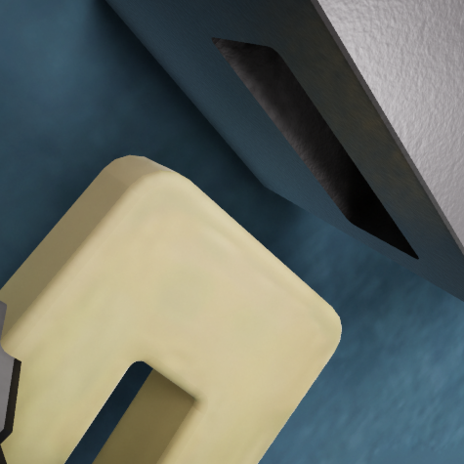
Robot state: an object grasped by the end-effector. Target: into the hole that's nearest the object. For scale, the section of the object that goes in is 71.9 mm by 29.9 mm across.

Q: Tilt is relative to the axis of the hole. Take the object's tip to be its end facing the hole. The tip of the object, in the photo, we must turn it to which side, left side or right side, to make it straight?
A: right

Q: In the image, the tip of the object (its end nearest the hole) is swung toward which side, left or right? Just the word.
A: left

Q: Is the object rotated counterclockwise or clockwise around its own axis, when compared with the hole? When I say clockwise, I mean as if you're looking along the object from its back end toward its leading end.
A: counterclockwise

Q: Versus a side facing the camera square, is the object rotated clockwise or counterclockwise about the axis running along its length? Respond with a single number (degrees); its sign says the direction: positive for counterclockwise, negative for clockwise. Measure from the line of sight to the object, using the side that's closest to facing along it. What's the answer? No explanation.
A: -29.6

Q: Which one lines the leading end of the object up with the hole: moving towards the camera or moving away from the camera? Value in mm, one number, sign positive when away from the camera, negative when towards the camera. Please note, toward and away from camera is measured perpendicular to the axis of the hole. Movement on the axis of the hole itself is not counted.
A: -10.4

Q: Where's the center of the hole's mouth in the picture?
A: [321, 155]

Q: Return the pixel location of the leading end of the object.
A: [245, 236]

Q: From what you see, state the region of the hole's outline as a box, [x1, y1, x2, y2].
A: [208, 36, 421, 262]

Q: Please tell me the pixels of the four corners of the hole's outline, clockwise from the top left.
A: [208, 36], [275, 47], [421, 262], [349, 222]

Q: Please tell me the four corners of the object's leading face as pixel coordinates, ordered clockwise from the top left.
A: [139, 150], [177, 167], [347, 319], [291, 283]

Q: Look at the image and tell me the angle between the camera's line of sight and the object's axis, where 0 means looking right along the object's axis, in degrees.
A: 85.3

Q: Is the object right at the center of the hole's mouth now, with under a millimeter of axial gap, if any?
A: no

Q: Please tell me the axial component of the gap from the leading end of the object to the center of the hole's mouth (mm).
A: 26.7

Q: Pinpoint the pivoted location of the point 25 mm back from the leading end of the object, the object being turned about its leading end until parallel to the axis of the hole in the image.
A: [176, 309]

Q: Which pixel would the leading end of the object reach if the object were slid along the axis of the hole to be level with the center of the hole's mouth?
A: [313, 163]

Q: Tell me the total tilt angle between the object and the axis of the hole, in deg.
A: 4.5
